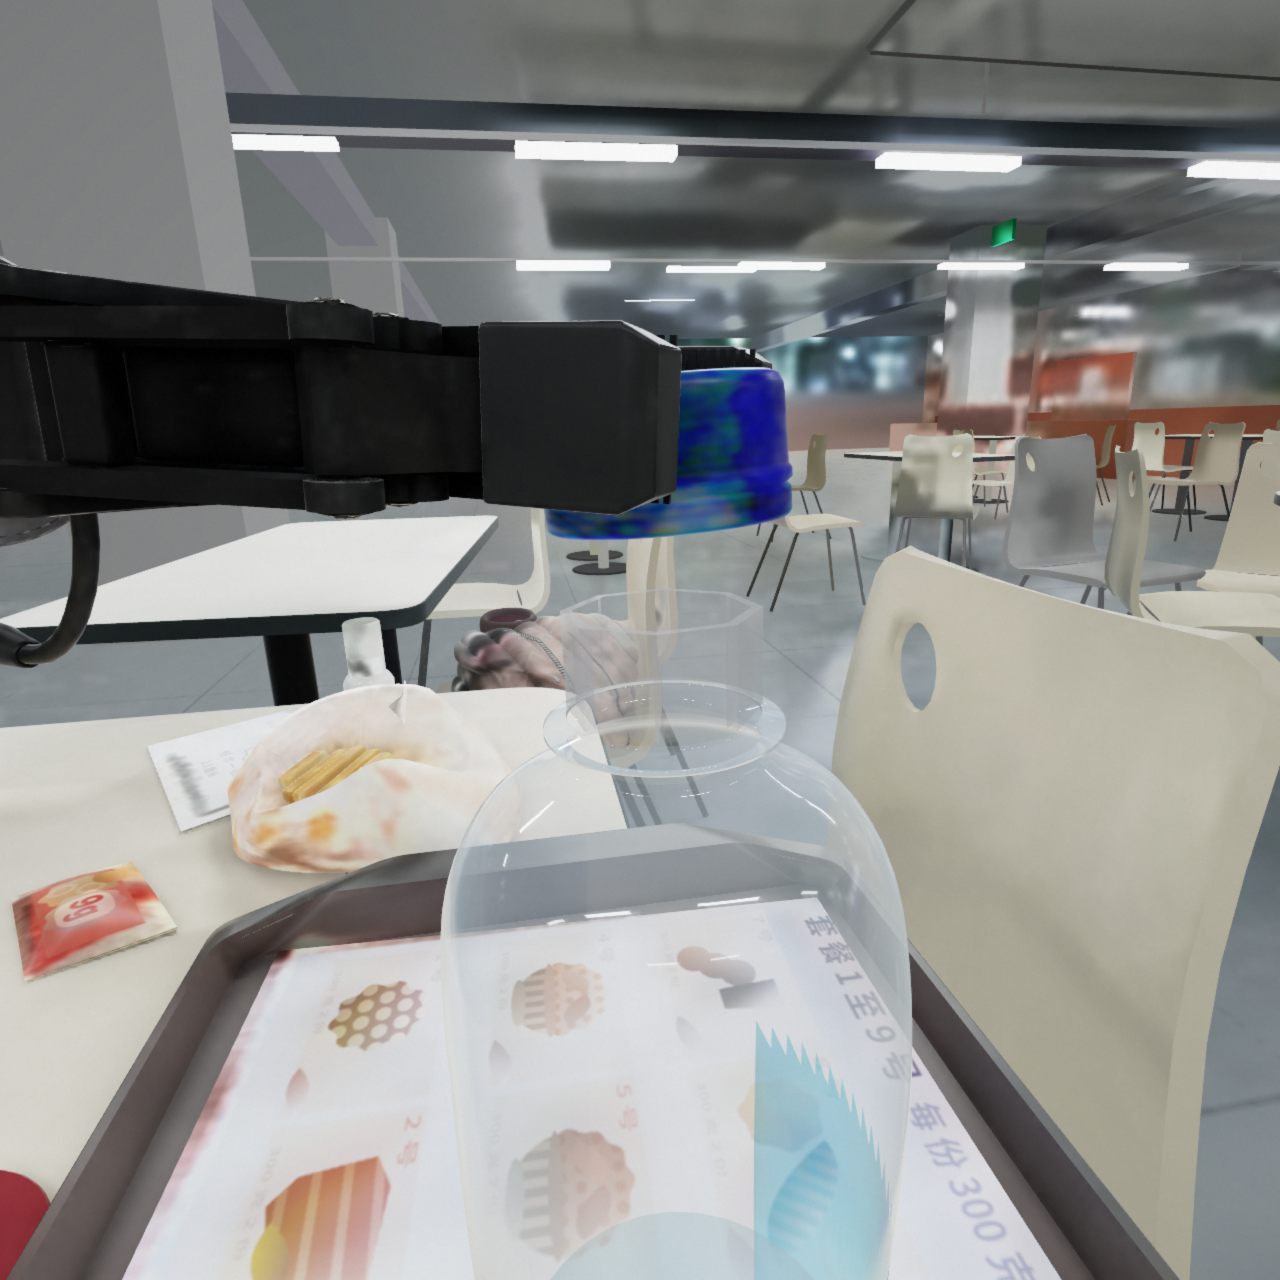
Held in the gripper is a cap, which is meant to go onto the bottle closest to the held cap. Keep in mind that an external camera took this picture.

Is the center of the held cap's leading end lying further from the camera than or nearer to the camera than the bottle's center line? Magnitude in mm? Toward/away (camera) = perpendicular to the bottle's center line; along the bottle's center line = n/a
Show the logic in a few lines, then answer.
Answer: Lower end at [668, 521], bottle at [661, 608]
Gap along the axis ≈ 11.0 mm
Pushed straight on, it lands at [670, 604]
Its miss has a component of 4.2 px further from the camera
Scale that way ≈ 1.71 px/mm
Offset = 4.2 / 1.71 = 2.5 mm
Answer: 2.5 mm further
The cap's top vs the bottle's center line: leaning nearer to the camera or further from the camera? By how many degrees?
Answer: 0°
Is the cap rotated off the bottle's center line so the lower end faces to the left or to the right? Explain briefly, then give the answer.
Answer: Lower end at [668, 521]
10 mm back along its center line: [661, 441]
If it were straight, that would be at [666, 441]
The difference has a component of 4.6 px to the left
At about 7.98 px/mm, that's 4.6 / 7.98 = 0.6 mm
Its top leans asin(0.6 / 10) = 3° that way, so its lower end points to the right
Answer: Right
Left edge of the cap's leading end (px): [548, 532]
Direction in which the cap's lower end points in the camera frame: [0.09, 0.96, 0.26]
